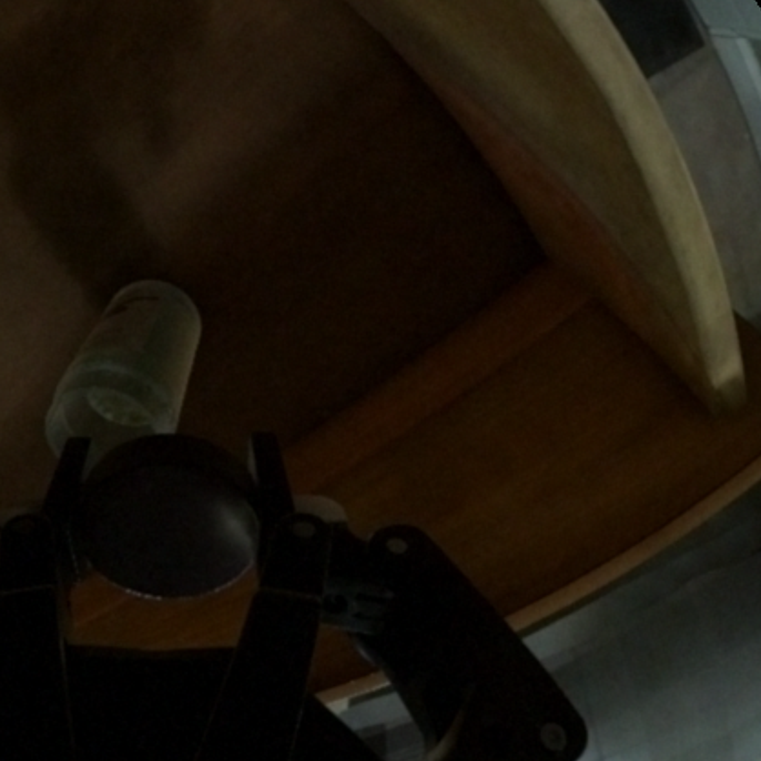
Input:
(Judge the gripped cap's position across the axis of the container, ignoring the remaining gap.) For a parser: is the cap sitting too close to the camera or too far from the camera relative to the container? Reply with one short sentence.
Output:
It is too close to the camera.
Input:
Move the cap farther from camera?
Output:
Yes
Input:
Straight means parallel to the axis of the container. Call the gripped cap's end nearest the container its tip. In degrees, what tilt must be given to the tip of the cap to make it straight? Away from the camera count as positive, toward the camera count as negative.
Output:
-5.8°
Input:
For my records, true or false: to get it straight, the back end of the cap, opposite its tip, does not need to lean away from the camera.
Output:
False
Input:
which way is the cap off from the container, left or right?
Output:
right
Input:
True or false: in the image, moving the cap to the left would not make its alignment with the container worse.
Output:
True
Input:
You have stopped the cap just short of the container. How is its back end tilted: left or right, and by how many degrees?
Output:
Right, 5.5°
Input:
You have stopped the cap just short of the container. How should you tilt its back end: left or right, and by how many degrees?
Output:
Left, 5.5°
